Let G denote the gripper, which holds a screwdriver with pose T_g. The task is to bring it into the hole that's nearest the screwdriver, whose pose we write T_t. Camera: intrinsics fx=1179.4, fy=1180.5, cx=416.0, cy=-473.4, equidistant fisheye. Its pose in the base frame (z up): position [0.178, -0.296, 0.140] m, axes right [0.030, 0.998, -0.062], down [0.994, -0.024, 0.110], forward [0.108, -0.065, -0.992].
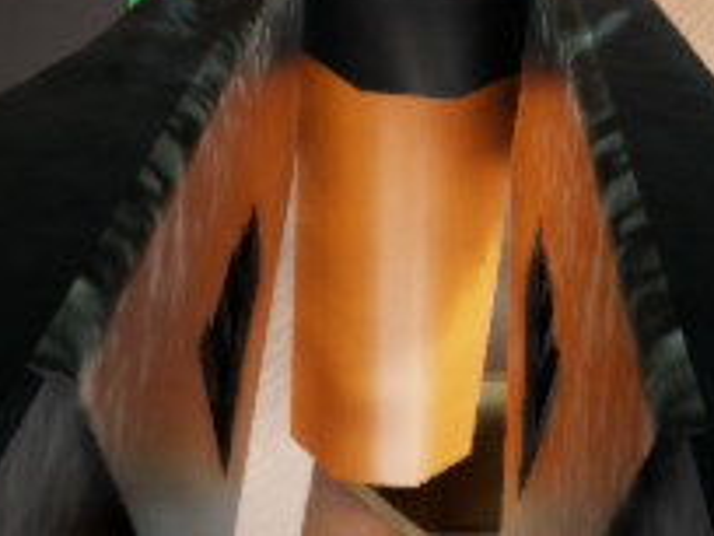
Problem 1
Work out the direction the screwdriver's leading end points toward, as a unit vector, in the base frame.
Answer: [1.00, -0.10, 0.02]

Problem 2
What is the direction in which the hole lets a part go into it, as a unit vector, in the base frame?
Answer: [1.00, 0.00, 0.00]

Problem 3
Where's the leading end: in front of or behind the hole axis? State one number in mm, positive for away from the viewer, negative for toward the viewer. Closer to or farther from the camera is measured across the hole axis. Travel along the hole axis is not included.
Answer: 3.0

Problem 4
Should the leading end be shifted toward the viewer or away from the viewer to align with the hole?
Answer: toward

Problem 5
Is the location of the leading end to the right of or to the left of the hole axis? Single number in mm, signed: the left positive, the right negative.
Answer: 9.2

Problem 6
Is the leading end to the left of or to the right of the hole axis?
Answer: left

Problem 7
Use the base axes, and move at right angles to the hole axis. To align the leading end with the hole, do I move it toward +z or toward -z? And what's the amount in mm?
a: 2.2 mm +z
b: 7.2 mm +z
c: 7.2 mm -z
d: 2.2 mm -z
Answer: a
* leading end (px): [382, 427]
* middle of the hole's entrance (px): [473, 453]
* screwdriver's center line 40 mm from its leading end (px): [407, 134]
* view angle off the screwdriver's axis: 41 degrees
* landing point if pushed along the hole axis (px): [382, 436]
